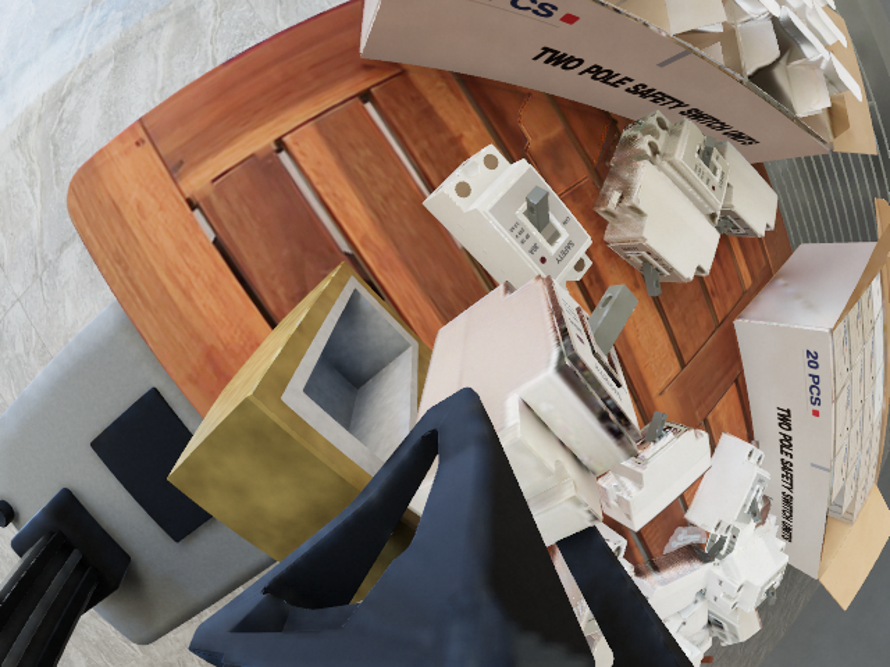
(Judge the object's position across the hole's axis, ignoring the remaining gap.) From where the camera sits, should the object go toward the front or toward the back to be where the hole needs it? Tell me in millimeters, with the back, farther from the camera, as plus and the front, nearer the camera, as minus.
+4.3 mm
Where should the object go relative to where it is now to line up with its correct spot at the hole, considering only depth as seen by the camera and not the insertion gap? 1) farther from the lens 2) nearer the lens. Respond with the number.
1
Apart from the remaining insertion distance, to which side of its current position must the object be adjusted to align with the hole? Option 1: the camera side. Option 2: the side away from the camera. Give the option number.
2
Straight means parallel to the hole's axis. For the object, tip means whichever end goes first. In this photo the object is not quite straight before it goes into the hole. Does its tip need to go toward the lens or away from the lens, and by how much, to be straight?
Toward the lens, 9°
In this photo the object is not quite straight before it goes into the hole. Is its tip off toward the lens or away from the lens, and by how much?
Away from the lens, 9°
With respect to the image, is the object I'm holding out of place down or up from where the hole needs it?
down
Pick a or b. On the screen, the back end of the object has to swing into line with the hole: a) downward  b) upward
b
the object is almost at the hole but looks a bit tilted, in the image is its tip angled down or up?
its tip is angled up.
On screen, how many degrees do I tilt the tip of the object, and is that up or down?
2°, down
